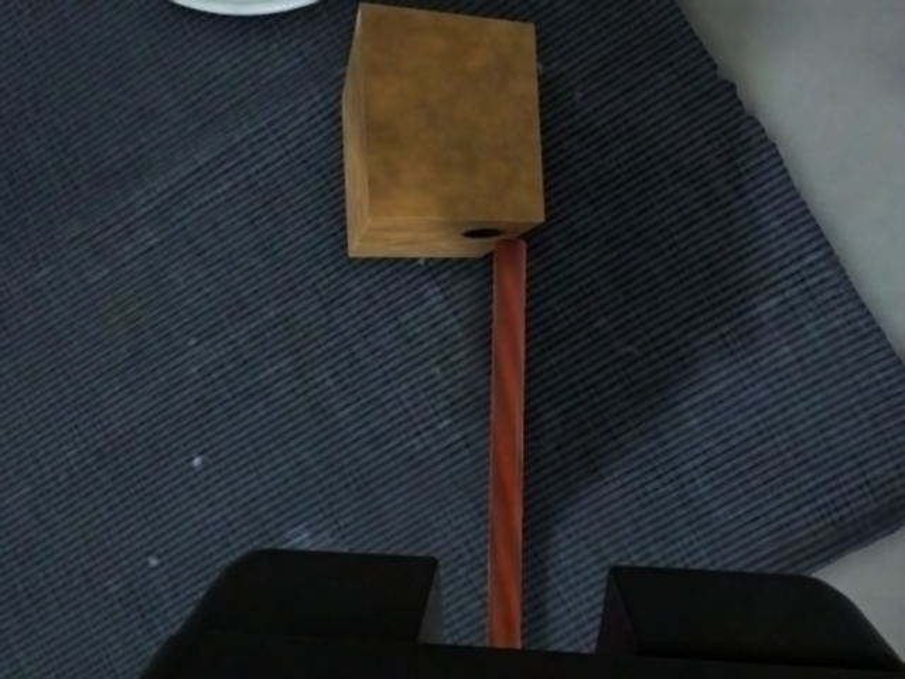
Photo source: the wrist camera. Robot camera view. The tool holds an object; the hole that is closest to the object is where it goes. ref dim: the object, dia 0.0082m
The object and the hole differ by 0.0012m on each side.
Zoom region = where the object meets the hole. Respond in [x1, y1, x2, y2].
[450, 170, 610, 330]
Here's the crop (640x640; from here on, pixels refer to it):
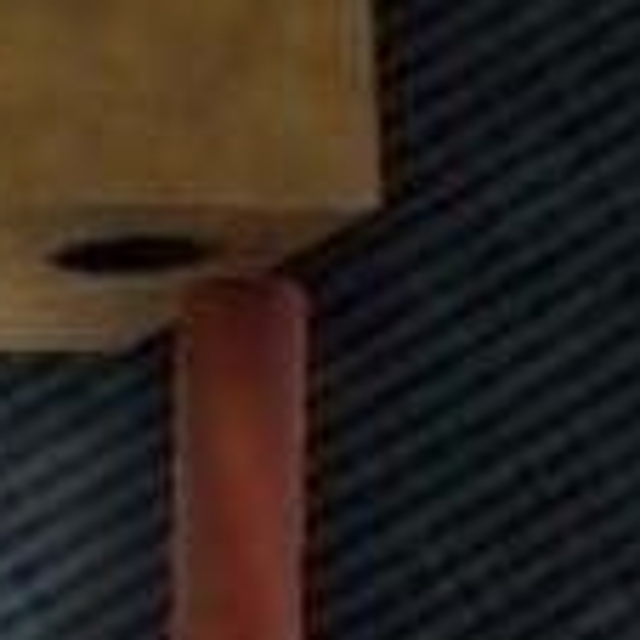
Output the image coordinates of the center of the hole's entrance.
(135, 256)
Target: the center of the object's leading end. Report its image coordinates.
(241, 291)
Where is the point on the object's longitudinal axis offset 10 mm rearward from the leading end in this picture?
(239, 439)
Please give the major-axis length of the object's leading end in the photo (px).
125
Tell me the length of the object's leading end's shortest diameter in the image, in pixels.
34
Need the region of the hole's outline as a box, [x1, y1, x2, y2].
[55, 238, 215, 273]
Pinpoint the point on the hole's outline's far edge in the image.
(137, 272)
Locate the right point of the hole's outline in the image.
(215, 250)
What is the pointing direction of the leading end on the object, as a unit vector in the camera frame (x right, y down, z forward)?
[0.03, -0.99, 0.10]
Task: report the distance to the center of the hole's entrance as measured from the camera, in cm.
15.3 cm
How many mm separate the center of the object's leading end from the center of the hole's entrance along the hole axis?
2.7 mm
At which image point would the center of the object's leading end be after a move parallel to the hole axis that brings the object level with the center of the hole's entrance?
(239, 251)
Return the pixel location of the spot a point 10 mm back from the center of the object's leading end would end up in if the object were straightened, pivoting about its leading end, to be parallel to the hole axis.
(249, 441)
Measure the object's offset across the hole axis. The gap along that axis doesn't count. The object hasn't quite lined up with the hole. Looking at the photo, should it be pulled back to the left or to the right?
It should be pulled back to the left.
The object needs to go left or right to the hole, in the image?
Left
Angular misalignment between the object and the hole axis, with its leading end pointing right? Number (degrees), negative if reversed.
+4
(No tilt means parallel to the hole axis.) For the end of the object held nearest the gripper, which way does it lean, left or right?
left
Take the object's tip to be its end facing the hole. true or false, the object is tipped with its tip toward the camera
false
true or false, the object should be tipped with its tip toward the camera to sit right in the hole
true
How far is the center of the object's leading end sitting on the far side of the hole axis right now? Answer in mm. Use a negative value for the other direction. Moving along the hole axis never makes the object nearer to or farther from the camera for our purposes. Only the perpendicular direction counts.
+0.6
